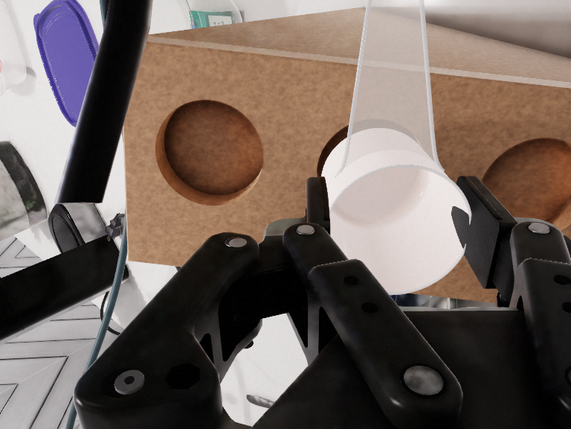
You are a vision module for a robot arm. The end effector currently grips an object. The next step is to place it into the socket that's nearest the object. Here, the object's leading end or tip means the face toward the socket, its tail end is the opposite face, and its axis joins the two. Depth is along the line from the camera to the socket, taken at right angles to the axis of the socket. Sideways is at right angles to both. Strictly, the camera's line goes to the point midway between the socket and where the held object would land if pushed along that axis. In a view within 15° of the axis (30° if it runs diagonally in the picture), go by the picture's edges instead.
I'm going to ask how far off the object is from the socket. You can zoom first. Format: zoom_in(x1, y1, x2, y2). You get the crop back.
zoom_in(250, 80, 490, 320)
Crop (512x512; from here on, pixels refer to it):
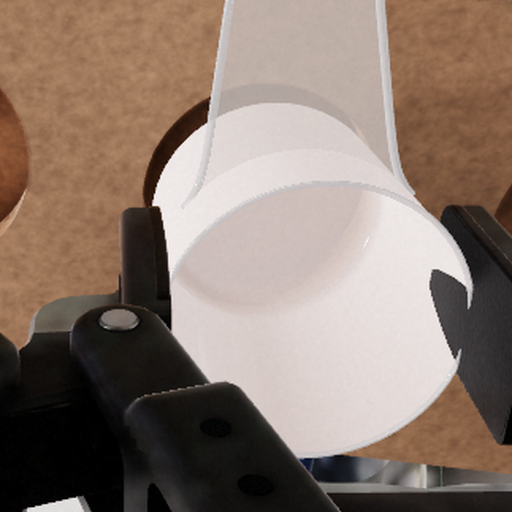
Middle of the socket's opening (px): [259, 199]
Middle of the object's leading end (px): [264, 209]
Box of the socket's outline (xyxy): [143, 83, 377, 305]
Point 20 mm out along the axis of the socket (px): [271, 234]
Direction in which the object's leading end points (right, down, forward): [0.01, -0.45, 0.89]
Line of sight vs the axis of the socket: 20°
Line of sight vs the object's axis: 24°
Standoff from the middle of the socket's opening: 6.1 mm
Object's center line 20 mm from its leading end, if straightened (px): [277, 246]
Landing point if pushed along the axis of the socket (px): [260, 199]
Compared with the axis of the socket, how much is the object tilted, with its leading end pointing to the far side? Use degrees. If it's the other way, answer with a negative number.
-4
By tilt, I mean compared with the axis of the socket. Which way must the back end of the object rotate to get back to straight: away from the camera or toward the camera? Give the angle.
Toward the camera, 4°
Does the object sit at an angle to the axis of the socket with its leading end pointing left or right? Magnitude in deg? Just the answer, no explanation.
1° left
